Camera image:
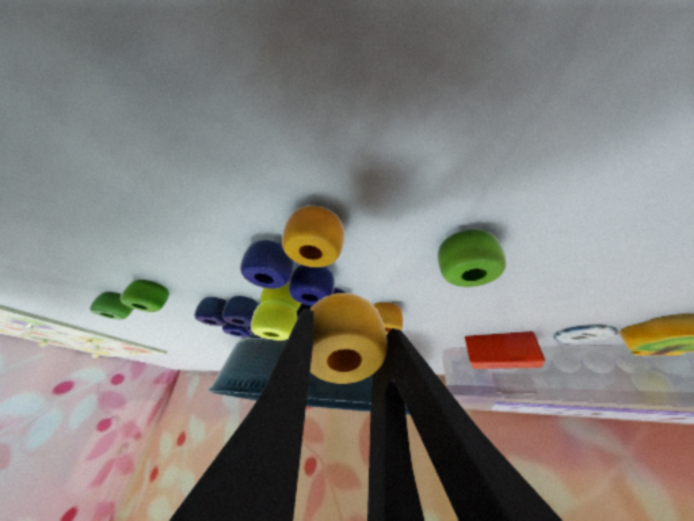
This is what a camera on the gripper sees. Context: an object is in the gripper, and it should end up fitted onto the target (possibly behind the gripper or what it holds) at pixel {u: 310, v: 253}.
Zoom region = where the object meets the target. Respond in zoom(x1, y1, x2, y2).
zoom(220, 200, 450, 430)
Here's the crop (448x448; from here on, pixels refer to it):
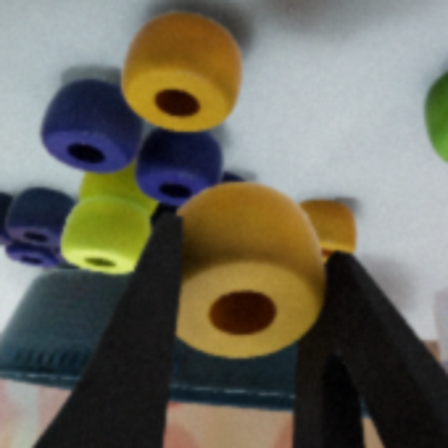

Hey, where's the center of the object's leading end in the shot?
(239, 230)

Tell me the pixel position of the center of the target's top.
(176, 104)

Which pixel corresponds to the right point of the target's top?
(230, 112)

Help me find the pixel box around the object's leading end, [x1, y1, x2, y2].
[172, 177, 305, 276]

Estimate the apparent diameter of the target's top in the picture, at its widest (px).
110

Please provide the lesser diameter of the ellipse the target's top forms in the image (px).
64

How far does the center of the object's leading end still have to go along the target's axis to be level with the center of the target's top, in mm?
28.7 mm

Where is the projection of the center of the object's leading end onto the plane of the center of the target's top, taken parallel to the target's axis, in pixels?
(251, 112)

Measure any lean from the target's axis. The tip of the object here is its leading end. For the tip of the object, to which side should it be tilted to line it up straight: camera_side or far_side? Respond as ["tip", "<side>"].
["tip", "camera_side"]

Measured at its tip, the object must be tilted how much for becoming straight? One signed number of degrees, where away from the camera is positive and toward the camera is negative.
-26°

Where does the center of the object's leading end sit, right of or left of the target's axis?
Right

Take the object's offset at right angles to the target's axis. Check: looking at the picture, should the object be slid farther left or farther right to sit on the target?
Farther left
